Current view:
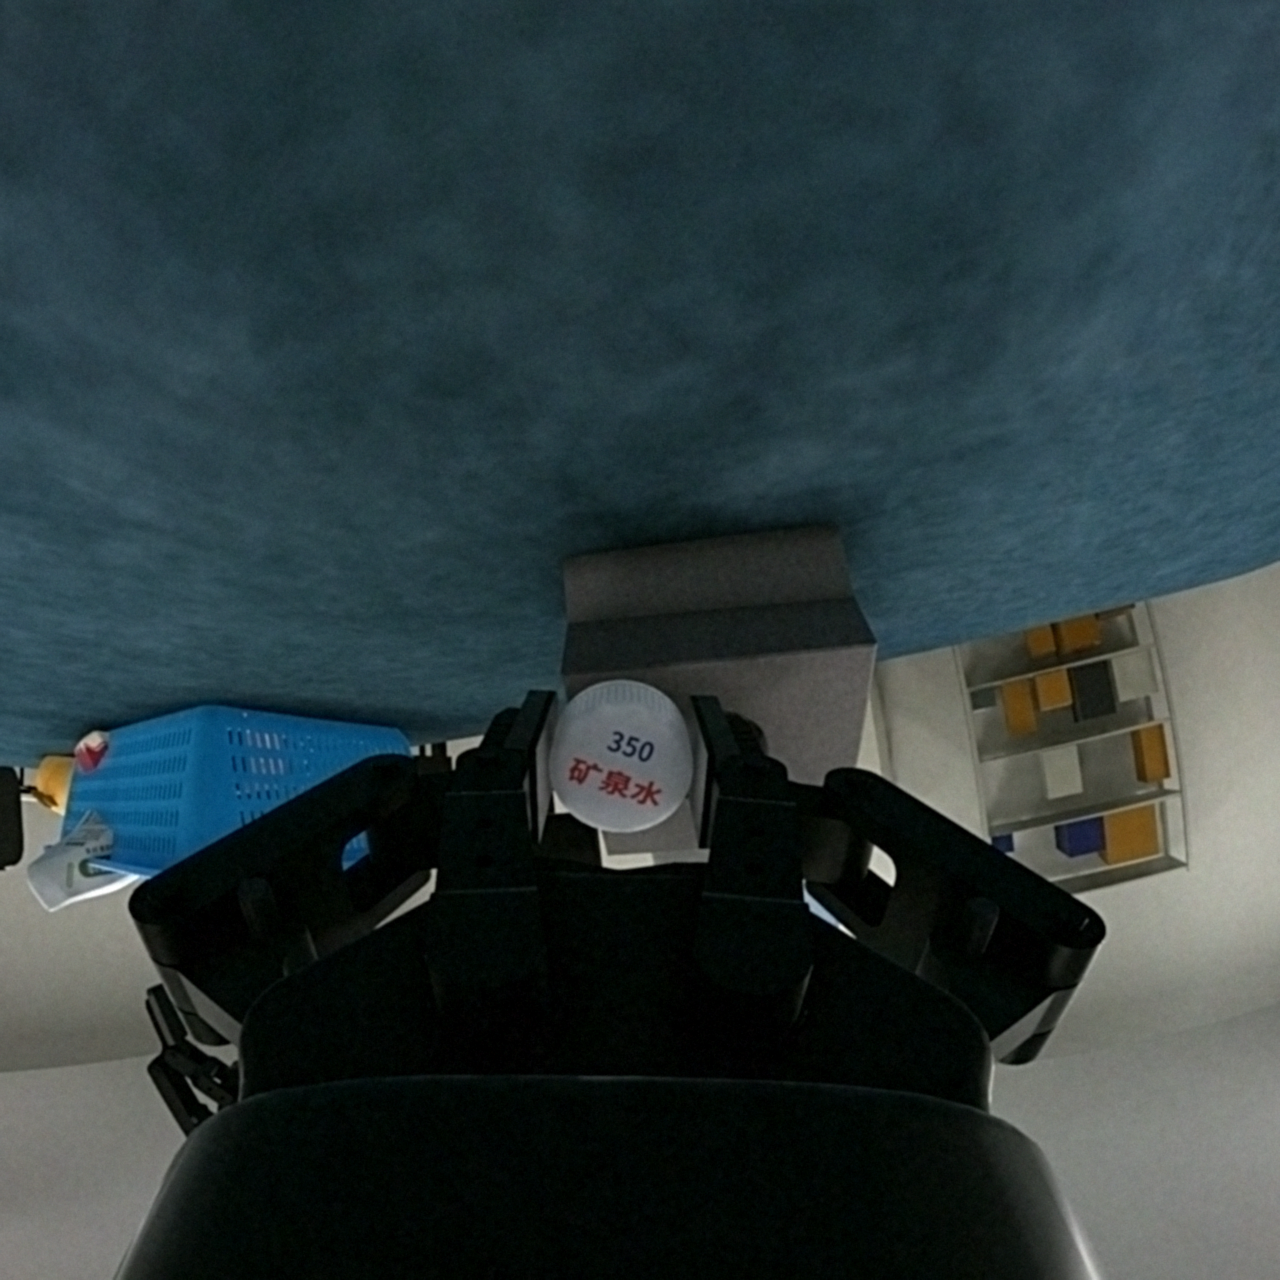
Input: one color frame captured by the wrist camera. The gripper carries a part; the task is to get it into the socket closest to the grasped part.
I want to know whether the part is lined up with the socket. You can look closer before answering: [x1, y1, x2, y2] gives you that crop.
[340, 390, 830, 880]
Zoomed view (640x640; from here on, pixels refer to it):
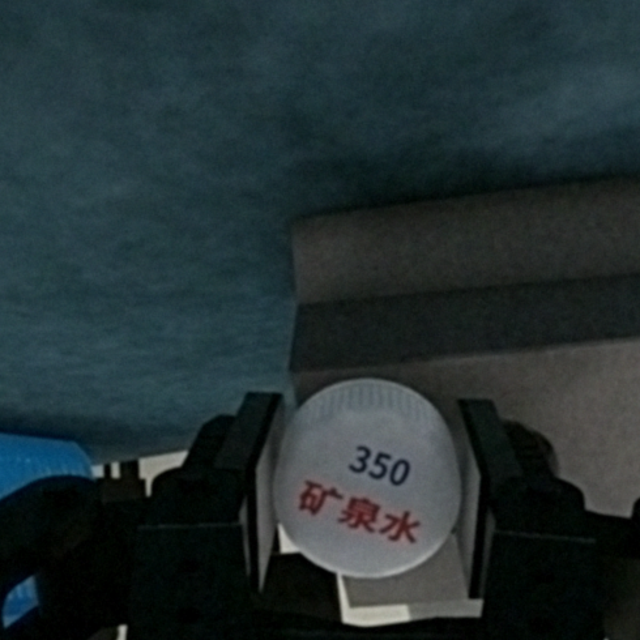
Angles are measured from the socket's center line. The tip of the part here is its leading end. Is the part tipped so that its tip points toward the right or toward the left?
Its tip points toward the left.
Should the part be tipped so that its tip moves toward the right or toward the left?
Its tip should move toward the right.
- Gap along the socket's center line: 1.58 cm
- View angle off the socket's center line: 48°
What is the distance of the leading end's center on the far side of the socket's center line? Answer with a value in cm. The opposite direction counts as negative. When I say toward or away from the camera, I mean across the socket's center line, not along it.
-2.39
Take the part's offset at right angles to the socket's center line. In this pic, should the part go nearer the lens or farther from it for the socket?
Farther
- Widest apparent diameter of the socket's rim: 173 px
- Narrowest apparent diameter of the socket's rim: 116 px
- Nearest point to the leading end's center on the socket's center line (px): (480, 534)
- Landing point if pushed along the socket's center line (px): (368, 405)
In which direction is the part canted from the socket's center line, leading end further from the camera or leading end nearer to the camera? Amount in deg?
24° further
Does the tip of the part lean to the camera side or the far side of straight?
It leans to the far side, by 24°.
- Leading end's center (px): (367, 461)
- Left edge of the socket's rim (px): (388, 484)
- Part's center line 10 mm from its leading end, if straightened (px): (366, 501)
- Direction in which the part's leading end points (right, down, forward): [-0.02, -0.22, 0.98]
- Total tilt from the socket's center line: 24°
